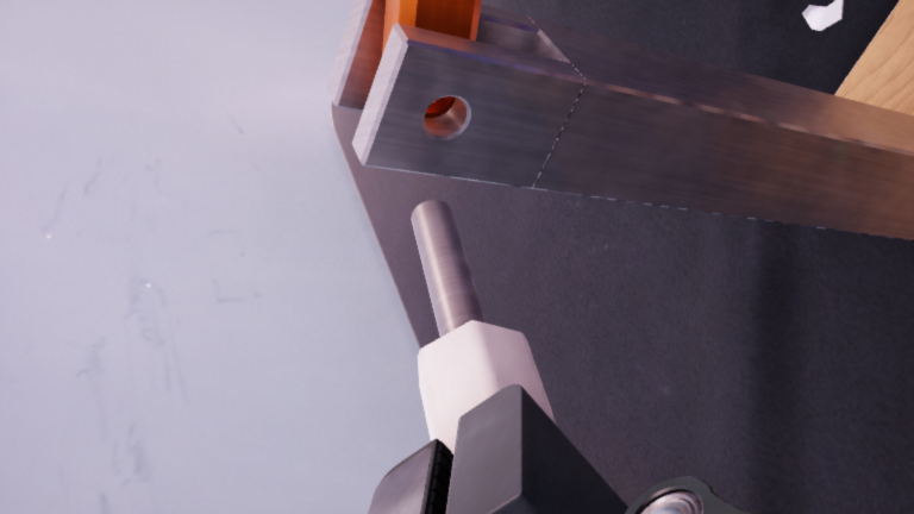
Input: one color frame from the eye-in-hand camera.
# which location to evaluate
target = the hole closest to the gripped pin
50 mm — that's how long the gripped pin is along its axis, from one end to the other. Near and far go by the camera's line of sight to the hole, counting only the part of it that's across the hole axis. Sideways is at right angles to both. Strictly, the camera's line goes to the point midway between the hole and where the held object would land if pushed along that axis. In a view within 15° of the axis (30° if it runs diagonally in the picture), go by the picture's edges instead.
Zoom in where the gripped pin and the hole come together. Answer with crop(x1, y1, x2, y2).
crop(260, 30, 620, 390)
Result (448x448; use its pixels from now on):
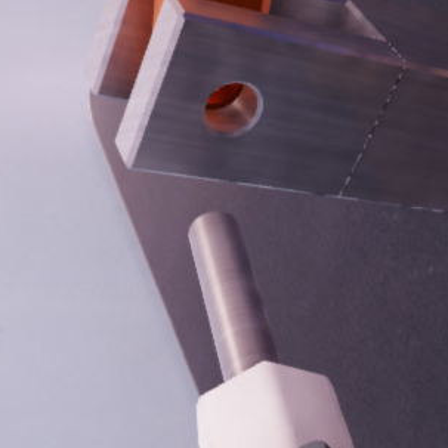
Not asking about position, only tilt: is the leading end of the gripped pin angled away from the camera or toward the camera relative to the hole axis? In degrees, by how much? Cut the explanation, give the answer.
Away, 4°
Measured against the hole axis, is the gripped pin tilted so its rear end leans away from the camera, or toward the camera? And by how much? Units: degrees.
Toward, 4°
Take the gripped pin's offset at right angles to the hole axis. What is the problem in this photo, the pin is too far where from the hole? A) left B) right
A
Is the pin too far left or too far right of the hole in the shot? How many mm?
Left, 8.6 mm
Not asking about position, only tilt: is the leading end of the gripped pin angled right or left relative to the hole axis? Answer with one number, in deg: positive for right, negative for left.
7
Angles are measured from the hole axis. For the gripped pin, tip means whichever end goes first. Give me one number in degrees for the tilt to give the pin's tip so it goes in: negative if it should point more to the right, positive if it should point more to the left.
+7°
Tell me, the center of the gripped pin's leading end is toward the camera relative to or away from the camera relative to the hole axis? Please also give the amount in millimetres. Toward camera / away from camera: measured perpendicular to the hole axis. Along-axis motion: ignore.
Away, 8.3 mm
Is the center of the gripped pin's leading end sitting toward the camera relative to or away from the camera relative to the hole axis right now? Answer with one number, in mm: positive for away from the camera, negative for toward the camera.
8.3
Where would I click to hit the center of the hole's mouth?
(232, 109)
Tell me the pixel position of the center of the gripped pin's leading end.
(212, 227)
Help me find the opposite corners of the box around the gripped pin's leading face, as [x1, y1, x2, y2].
[187, 206, 238, 247]
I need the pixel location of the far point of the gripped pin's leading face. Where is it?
(223, 244)
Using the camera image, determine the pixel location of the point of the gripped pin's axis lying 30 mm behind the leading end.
(267, 422)
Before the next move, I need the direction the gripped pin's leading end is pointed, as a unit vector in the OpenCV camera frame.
[-0.19, -0.66, 0.73]
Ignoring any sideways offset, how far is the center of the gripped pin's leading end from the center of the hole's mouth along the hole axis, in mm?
6.7 mm
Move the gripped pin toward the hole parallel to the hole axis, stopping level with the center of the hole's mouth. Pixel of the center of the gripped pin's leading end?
(195, 193)
